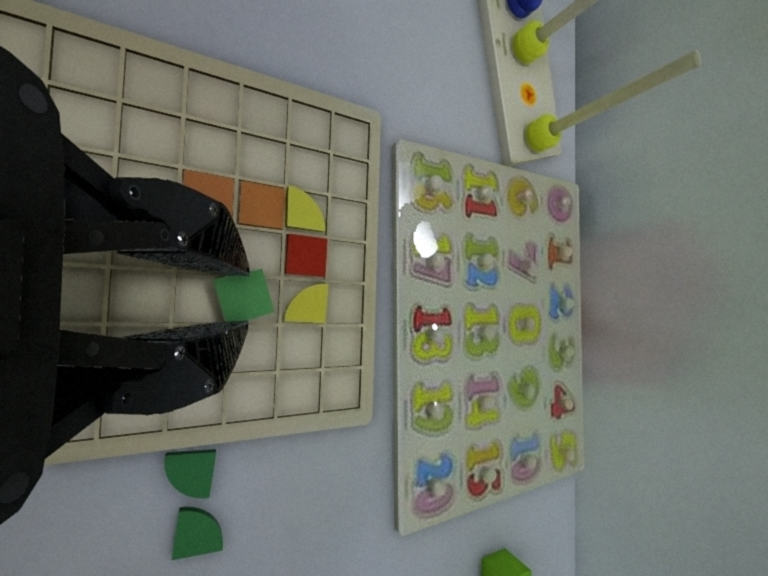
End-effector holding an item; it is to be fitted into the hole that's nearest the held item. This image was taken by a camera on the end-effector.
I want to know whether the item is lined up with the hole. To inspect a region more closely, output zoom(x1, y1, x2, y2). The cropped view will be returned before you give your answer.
zoom(190, 220, 320, 350)
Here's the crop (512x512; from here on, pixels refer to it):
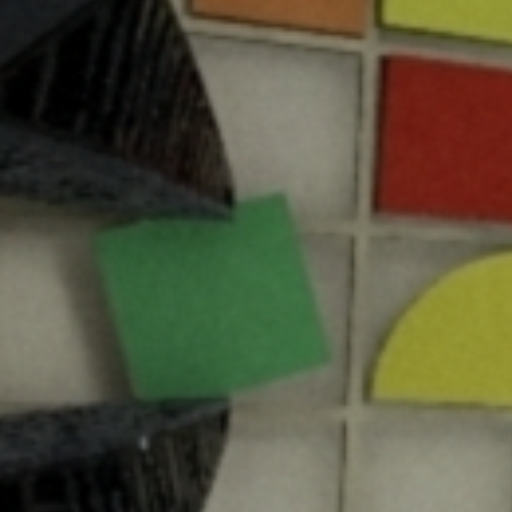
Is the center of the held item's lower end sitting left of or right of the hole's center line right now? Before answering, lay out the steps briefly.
Leading end at (210, 302), hole at (261, 317)
Gap along the axis ≈ 15.4 mm
Pushed straight in, it lands at (202, 302)
Its miss has a component of 59.9 px left
Scale that way ≈ 6.81 px/mm
Offset = 59.9 / 6.81 = 8.8 mm
Answer: left
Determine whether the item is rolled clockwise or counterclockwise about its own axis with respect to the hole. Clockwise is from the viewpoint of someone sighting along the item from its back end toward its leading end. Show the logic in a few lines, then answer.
Across its leading end, its midline runs from (185, 214) to (235, 388)
Matched to the hole, that would run from (215, 211) to (206, 393)
So it's rolled about 18° counterclockwise
Answer: counterclockwise
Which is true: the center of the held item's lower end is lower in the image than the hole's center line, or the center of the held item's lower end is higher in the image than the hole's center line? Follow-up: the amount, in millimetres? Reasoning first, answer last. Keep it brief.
Leading end at (210, 302), hole at (261, 317)
Gap along the axis ≈ 15.4 mm
Pushed straight in, it lands at (202, 302)
Its miss has a component of 15.6 px up in the image
Scale that way ≈ 6.35 px/mm
Offset = 15.6 / 6.35 = 2.5 mm
Answer: 2.5 mm higher
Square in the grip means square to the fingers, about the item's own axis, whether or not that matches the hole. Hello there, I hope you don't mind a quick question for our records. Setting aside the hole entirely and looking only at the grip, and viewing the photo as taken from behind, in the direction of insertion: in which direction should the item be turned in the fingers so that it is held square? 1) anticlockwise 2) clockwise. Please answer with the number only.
2
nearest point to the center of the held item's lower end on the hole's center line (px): (274, 318)
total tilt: 6 deg
